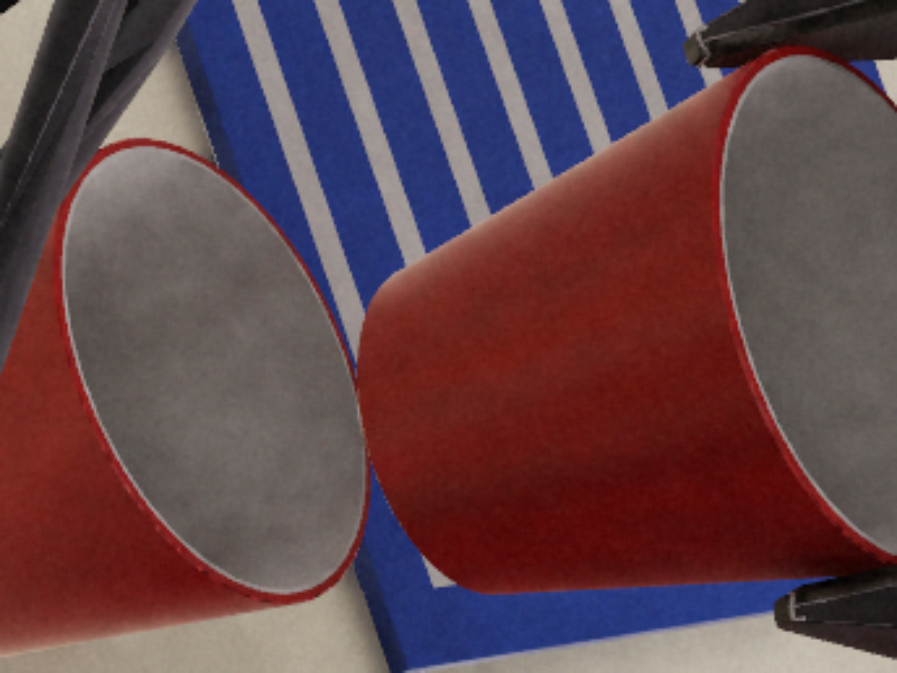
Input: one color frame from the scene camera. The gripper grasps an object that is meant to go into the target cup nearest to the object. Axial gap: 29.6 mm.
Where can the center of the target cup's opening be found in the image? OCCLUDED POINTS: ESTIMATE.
[218, 367]
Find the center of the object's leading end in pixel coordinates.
[456, 429]
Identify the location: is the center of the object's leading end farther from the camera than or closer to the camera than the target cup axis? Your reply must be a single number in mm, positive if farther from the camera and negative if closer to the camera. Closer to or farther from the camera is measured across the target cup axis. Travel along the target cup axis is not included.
-9.6
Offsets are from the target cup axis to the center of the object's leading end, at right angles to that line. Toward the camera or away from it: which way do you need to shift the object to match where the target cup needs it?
Away
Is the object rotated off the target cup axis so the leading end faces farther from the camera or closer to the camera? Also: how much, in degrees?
2.5 degrees farther
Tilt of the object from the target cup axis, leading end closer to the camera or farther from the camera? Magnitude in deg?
2.5 degrees farther
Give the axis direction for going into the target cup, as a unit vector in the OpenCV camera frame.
[-0.77, 0.38, 0.52]
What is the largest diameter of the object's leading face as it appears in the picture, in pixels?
344
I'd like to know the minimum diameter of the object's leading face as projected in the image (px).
183
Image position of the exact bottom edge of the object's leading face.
[513, 591]
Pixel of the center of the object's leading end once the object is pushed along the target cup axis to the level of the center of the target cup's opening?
[236, 526]
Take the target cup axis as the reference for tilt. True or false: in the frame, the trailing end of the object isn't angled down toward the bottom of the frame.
False
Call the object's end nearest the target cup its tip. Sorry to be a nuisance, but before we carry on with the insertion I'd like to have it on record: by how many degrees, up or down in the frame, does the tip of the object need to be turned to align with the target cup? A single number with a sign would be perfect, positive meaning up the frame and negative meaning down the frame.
-5.7°
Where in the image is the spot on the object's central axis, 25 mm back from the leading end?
[656, 369]
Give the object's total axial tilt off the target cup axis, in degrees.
6.2
